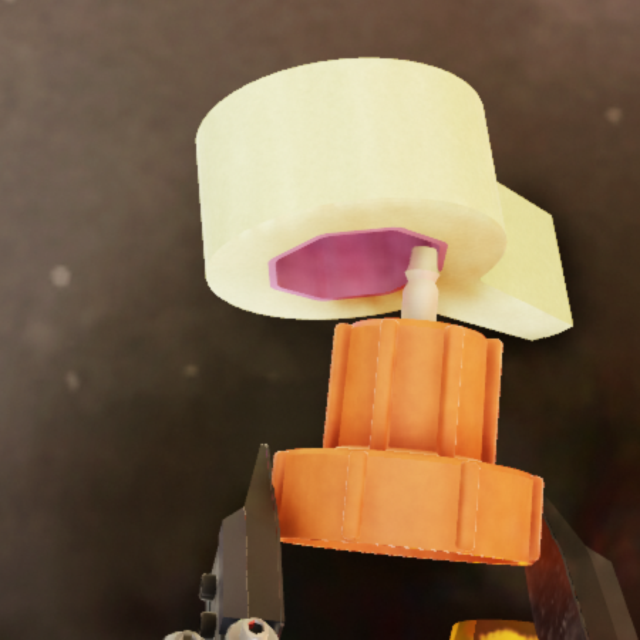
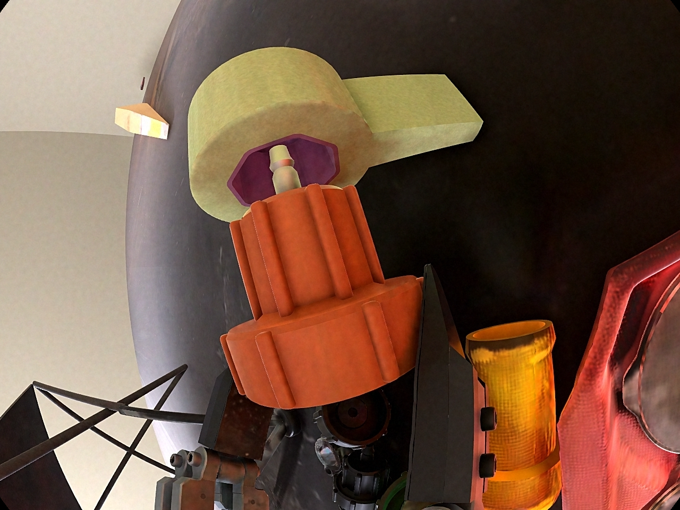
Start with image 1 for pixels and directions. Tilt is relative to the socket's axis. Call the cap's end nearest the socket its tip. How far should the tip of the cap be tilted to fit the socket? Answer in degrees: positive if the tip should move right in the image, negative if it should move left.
-12.6°

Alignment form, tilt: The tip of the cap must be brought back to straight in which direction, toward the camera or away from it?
The tip must be brought back 7.4° away from the camera.

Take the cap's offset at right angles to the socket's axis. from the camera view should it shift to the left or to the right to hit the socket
to the left

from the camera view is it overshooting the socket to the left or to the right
to the right

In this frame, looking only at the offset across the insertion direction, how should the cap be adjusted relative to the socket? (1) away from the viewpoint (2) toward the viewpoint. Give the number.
1
